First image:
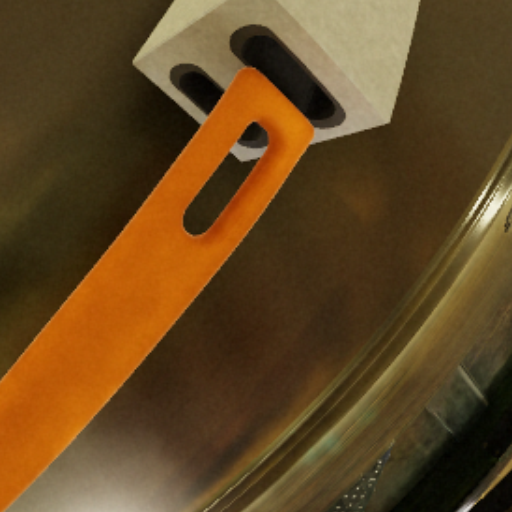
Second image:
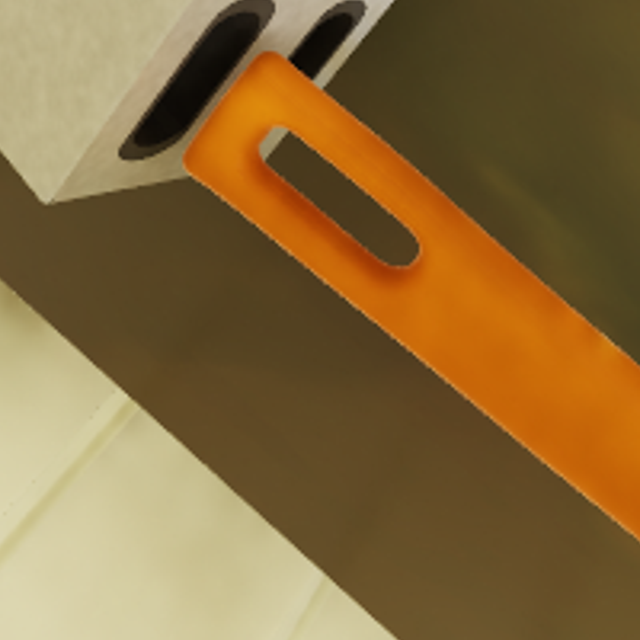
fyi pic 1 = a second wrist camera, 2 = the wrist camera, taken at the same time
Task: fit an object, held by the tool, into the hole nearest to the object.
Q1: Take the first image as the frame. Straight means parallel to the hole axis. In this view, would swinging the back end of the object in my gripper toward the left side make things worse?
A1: Yes
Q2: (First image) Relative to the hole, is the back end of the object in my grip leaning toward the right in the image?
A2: No
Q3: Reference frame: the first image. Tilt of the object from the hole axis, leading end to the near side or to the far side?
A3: Near side
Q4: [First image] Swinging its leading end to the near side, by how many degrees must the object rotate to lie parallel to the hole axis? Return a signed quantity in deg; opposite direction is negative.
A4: -15
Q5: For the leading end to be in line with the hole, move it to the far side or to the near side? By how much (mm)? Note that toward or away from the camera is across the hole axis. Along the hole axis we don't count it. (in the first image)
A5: 0 mm
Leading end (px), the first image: x=283, y=96
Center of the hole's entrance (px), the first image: x=288, y=80
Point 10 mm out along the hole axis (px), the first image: x=272, y=116
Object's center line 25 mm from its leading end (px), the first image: x=213, y=197
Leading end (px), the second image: x=218, y=102
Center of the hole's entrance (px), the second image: x=197, y=81
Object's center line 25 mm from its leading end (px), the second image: x=364, y=225
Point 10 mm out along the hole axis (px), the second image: x=244, y=135
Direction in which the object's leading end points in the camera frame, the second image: [-0.76, -0.65, -0.09]
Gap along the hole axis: 4 mm
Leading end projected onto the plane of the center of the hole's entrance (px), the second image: x=198, y=79
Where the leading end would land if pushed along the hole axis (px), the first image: x=290, y=81
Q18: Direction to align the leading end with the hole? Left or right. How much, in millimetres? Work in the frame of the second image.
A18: 0 mm
